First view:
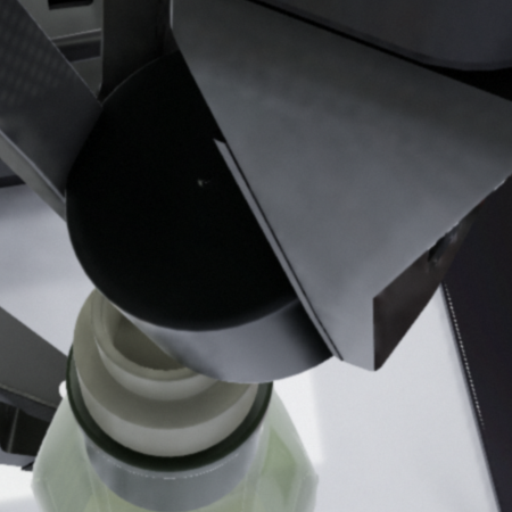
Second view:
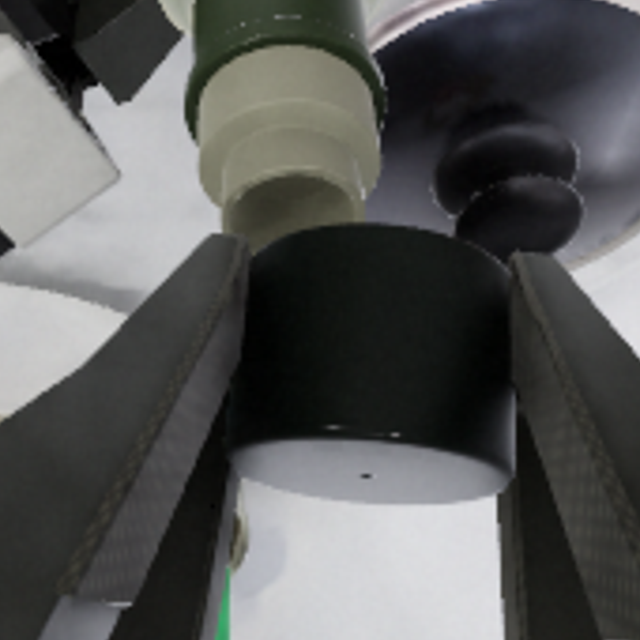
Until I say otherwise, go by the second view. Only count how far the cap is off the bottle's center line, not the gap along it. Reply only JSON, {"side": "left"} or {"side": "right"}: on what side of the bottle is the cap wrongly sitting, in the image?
{"side": "right"}

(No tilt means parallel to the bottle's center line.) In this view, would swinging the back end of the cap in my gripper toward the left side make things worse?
Yes

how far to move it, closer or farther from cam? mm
farther, 4.6 mm

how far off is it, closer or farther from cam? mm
closer, 4.6 mm

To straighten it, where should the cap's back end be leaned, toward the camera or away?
It should be leaned toward the camera.
